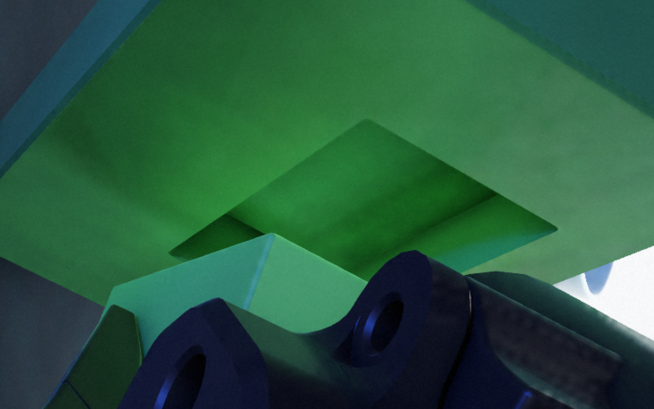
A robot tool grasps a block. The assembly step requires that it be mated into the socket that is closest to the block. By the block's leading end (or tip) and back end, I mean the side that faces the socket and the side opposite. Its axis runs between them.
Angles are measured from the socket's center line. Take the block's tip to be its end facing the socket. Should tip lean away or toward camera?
away
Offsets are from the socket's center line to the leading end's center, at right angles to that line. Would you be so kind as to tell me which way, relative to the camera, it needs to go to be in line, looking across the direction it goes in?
Away from the camera
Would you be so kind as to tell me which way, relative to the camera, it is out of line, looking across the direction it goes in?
Toward the camera
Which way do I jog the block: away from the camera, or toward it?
away
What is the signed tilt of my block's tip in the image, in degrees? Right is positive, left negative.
3°
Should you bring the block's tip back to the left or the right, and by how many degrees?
The left, 3°
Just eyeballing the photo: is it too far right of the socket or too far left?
It's too far left.
